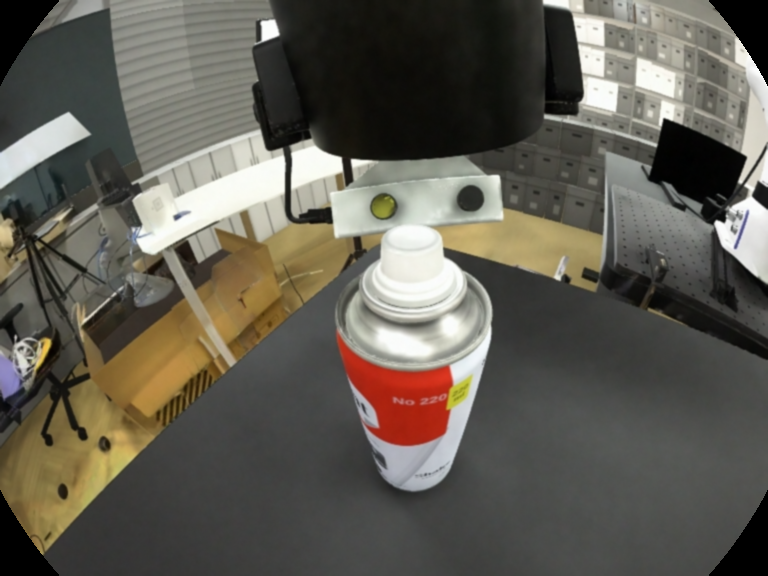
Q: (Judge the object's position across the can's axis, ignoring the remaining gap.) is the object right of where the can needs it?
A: yes

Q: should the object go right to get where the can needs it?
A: no

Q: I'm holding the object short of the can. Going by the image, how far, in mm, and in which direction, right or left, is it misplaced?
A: 5 mm, right

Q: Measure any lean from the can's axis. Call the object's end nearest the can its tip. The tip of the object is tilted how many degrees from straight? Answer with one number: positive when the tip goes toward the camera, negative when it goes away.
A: -13°

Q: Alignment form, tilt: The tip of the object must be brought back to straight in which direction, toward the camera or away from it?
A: The tip must be brought back 13° toward the camera.

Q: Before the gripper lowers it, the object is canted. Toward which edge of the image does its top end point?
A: Left

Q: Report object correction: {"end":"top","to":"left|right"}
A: {"end":"top","to":"right"}

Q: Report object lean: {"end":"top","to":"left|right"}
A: {"end":"top","to":"left"}

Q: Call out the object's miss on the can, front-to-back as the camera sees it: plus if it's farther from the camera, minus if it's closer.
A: +1 mm

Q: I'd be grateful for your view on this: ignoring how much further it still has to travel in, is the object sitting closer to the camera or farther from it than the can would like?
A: farther
